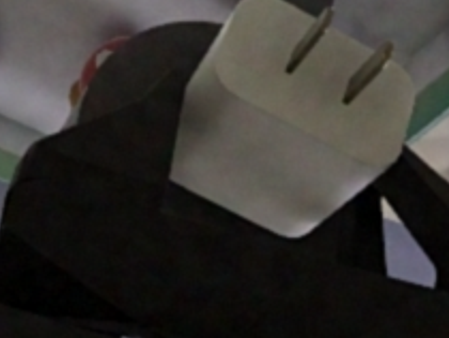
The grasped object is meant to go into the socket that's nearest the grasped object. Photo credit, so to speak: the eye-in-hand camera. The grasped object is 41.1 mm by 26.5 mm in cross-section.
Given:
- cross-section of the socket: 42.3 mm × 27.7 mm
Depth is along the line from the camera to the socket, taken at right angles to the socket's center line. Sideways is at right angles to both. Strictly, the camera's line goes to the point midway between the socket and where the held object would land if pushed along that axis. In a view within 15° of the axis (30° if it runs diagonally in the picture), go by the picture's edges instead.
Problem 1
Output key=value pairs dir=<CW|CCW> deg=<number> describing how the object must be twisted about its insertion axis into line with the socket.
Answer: dir=CW deg=2
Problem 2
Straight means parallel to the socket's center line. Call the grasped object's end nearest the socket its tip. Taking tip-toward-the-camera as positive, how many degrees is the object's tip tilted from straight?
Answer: -3 degrees
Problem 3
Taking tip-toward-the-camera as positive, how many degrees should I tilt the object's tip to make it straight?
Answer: 3 degrees
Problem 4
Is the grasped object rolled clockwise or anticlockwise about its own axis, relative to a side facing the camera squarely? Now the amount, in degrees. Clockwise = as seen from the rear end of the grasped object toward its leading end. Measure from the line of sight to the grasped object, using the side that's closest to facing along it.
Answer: Anticlockwise, 17 degrees
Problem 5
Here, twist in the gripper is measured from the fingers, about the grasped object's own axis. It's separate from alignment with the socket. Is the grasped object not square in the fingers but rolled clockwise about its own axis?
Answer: Yes
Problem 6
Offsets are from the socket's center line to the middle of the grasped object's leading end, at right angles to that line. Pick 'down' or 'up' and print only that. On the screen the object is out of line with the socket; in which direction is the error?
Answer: down
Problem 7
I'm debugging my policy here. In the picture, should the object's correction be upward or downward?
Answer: Upward
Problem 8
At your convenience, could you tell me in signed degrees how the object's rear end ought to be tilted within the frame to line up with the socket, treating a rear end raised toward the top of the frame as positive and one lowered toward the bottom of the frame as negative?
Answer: -4°
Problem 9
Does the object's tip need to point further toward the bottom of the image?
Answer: No
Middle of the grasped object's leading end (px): (244, 163)
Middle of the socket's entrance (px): (229, 156)
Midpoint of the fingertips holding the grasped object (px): (268, 116)
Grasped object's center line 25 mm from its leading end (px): (286, 116)
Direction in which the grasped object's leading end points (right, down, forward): [-0.41, 0.47, 0.78]
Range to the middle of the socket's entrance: 20.1 cm
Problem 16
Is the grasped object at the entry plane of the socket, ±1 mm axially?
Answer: No
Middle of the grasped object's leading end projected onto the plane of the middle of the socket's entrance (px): (234, 172)
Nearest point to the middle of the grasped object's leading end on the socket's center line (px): (239, 146)
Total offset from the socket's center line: 4 mm
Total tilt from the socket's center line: 5 degrees
